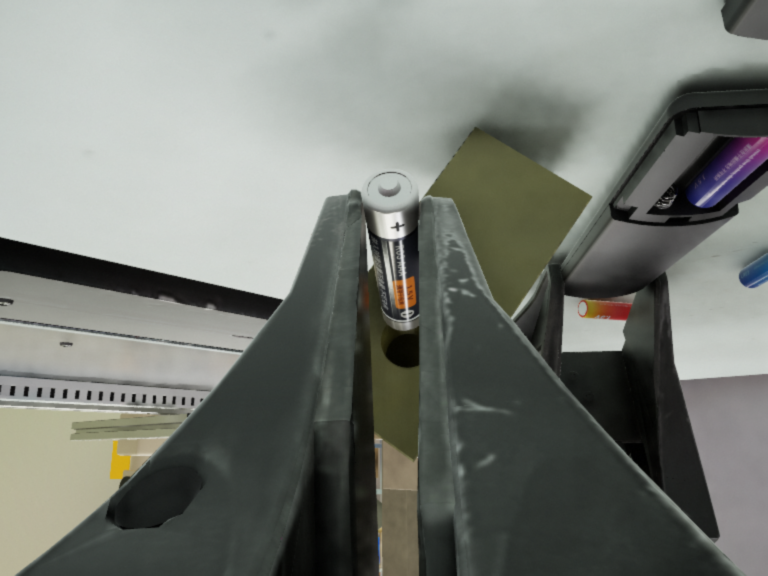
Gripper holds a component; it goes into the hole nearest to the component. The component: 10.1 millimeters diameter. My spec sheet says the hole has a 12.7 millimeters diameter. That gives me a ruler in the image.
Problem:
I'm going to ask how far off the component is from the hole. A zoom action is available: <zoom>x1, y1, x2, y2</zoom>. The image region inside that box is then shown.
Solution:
<zoom>330, 180, 560, 410</zoom>
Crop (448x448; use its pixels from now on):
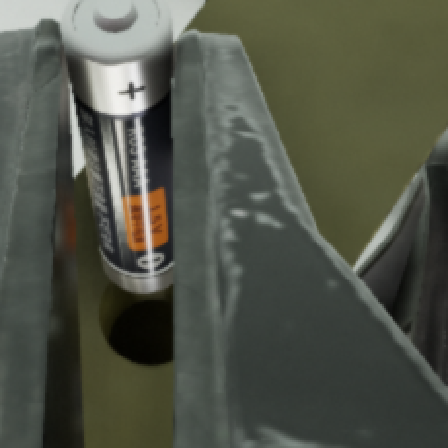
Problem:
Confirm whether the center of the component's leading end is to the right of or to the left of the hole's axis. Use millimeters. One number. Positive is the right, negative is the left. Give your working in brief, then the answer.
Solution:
Leading end at [145, 259], hole at [151, 313]
Gap along the axis ≈ 5.3 mm
Pushed straight in, it lands at [145, 268]
Its miss has a component of 4.7 px to the left
Scale that way ≈ 8.17 px/mm
Offset = 4.7 / 8.17 = 0.6 mm
Final answer: -0.6
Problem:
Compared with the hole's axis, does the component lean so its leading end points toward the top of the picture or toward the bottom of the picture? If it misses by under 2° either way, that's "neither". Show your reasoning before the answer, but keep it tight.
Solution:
Leading end at [145, 259]
30 mm back along its center line: [126, 103]
If it were straight, that would be at [138, 191]
The difference has a component of 93.5 px toward the top of the picture
At about 9.88 px/mm, that's 93.5 / 9.88 = 9.5 mm
Its rear end leans asin(9.5 / 30) = 18° that way, so its leading end points toward the bottom of the picture
Final answer: down
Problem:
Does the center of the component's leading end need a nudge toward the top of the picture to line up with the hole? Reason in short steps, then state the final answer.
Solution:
Leading end at [145, 259], hole at [151, 313]
Gap along the axis ≈ 5.3 mm
Pushed straight in, it lands at [145, 268]
Its miss has a component of 45.2 px toward the top of the picture
Scale that way ≈ 8.04 px/mm
Offset = 45.2 / 8.04 = 5.6 mm
Final answer: no
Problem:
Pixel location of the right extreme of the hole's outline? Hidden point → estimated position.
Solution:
[203, 313]
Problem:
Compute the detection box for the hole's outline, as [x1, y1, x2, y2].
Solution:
[99, 263, 202, 365]
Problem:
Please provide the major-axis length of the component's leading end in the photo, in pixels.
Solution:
85 px
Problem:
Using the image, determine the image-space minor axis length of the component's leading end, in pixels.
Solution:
72 px
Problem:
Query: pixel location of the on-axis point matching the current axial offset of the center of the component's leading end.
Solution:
[150, 305]
